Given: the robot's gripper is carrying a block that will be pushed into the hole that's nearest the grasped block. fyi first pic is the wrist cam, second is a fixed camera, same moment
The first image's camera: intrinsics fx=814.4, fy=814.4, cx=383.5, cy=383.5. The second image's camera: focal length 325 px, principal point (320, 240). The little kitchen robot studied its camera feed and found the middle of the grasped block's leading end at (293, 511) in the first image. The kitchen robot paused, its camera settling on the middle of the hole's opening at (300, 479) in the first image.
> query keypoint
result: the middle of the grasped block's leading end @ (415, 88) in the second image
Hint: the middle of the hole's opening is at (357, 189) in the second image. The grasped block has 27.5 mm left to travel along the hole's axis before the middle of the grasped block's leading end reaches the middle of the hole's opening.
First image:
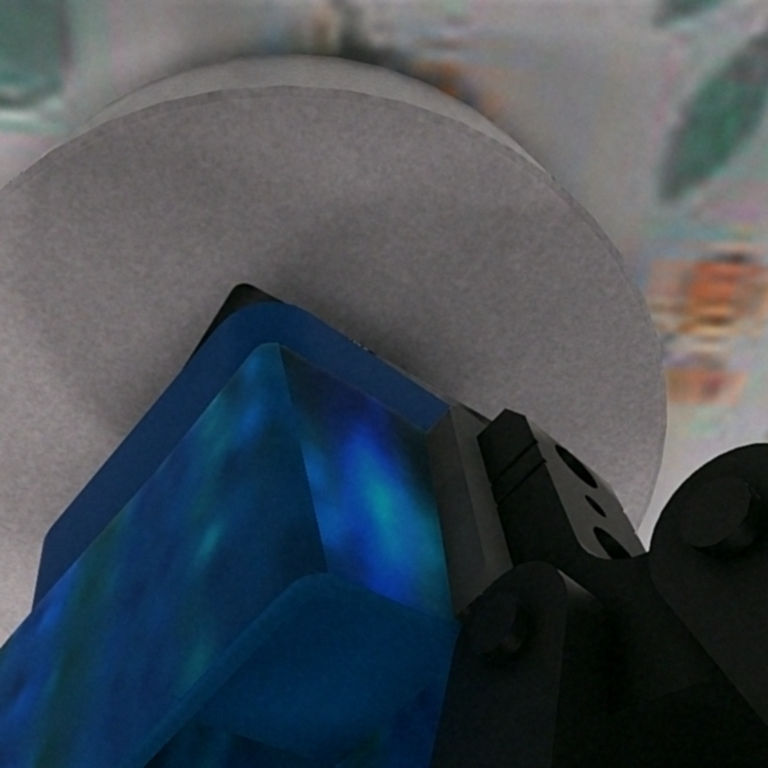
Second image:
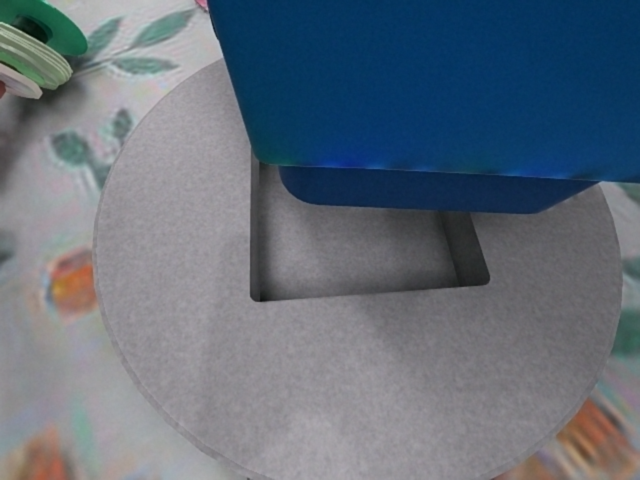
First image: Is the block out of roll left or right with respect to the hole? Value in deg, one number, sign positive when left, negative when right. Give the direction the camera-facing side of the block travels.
-7
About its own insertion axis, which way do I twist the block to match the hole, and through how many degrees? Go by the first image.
Counterclockwise, through 7 degrees.
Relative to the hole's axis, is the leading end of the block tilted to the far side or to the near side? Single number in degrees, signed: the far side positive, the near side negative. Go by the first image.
-5
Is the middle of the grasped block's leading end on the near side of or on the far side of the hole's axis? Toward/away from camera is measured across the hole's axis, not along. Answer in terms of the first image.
Near side
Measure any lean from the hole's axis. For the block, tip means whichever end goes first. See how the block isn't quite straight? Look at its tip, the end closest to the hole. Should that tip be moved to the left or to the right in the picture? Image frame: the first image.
Right
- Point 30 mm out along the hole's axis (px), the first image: (300, 586)
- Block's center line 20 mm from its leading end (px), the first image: (312, 610)
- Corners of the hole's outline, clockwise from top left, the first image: (241, 275), (519, 436), (346, 637), (83, 523)
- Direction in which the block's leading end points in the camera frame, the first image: [-0.22, -0.55, 0.81]
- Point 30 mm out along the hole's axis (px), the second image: (375, 107)
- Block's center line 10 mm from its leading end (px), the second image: (431, 51)
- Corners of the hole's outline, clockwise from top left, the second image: (250, 115), (435, 107), (492, 284), (249, 303)
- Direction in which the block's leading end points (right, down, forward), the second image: [-0.03, 0.27, 0.96]
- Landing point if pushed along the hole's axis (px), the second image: (389, 165)
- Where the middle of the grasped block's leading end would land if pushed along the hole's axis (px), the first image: (295, 421)
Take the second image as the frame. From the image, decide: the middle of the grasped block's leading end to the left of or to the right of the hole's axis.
Right
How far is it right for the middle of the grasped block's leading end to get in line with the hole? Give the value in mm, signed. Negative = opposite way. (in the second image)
-7.0
